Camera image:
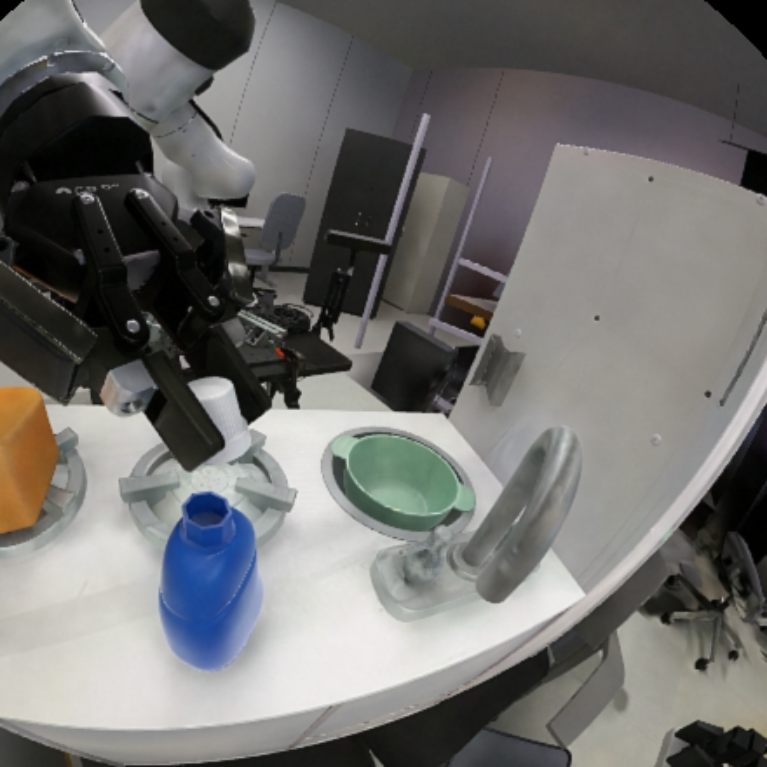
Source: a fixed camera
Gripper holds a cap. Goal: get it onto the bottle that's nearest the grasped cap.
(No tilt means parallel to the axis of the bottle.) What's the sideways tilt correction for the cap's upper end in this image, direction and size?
Right, 13°

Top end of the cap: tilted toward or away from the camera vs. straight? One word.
away

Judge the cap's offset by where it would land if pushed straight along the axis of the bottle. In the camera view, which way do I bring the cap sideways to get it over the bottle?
To the left

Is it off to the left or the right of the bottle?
right

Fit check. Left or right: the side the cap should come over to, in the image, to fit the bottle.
Left

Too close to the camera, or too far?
Too far.
